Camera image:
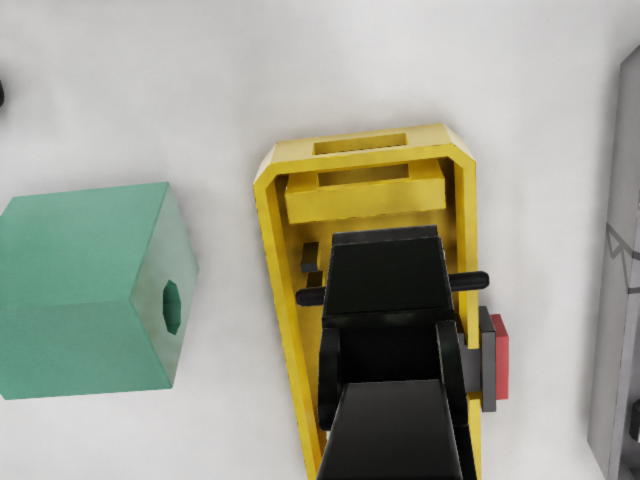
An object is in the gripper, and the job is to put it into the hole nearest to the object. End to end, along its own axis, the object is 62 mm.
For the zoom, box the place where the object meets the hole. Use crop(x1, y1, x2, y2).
crop(120, 170, 400, 450)
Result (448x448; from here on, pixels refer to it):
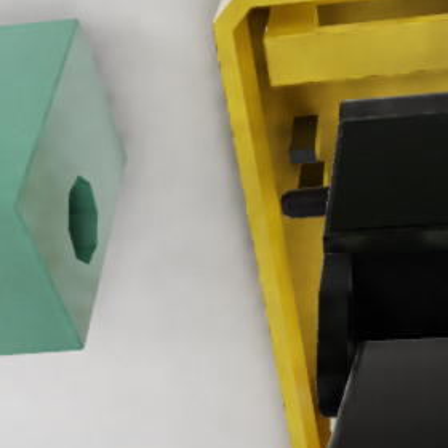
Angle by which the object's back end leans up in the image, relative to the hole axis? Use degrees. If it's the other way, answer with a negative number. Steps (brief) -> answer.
Leading end at (281, 205)
10 mm back along its center line: (330, 200)
If it were straight, that would be at (330, 201)
The difference has a component of 0.9 px up in the image
At about 4.94 px/mm, that's 0.9 / 4.94 = 0.2 mm
Its back end leans asin(0.2 / 10) = 1° that way, so its leading end points down in the image
Answer: +1
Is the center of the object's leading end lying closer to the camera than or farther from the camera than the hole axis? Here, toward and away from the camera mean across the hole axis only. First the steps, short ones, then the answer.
Leading end at (281, 205), hole at (83, 219)
Gap along the axis ≈ 42.6 mm
Pushed straight in, it lands at (79, 221)
Its miss has a component of 3.8 px closer to the camera
Scale that way ≈ 1.62 px/mm
Offset = 3.8 / 1.62 = 2.3 mm
Answer: closer
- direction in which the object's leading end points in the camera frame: [-0.99, 0.11, 0.09]
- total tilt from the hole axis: 1°
